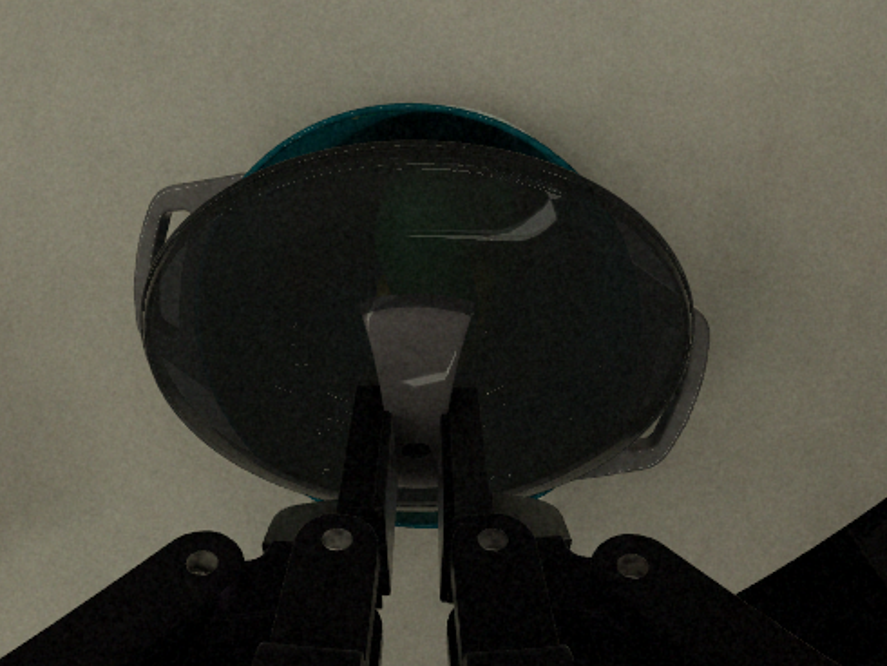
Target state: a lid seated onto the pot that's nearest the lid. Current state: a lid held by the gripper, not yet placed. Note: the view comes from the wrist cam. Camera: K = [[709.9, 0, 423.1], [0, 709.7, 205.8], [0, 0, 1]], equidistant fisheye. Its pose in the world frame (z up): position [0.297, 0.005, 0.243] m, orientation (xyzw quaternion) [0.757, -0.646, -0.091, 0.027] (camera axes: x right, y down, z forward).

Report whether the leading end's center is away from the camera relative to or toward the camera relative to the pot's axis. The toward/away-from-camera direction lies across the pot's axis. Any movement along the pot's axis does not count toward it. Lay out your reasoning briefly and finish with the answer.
Leading end at (416, 369), pot at (409, 338)
Gap along the axis ≈ 27.4 mm
Pushed straight on, it lands at (429, 326)
Its miss has a component of 18.1 px toward the camera
Scale that way ≈ 3.87 px/mm
Offset = 18.1 / 3.87 = 4.7 mm
Answer: toward
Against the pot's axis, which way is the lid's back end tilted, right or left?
right
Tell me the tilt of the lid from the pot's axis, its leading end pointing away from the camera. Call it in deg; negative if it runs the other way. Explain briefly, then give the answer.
Leading end at (416, 369)
10 mm back along its center line: (416, 409)
If it were straight, that would be at (411, 388)
The difference has a component of 20.8 px away from the camera
At about 4.64 px/mm, that's 20.8 / 4.64 = 4.5 mm
Its back end leans asin(4.5 / 10) = 27° that way, so its leading end points toward the camera
Answer: -27
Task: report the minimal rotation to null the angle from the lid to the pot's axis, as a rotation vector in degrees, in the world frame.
[-9, 29, 0]
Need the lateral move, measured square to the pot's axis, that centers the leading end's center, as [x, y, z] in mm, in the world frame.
[-4.1, 4.4, 0.0]
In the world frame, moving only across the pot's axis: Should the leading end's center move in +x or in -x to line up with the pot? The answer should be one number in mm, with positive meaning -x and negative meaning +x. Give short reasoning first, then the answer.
Move right ≈ -3.8 mm, along [-0.15, -0.99, 0.00]
Move away from the camera ≈ 4.7 mm, along [-0.99, 0.15, 0.00]
x: -3.8 × -0.15 + 4.7 × -0.99 = -4.1 mm
Answer: 4.1
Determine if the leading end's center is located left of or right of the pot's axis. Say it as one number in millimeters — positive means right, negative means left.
3.8
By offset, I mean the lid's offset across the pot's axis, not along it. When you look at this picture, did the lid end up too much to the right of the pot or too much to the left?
right
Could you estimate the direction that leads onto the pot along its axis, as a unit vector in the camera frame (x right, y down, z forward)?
[0.10, -0.16, 0.98]
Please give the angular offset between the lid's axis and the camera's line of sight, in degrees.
52°
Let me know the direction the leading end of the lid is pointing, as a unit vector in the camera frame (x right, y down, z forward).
[0.00, -0.63, 0.78]
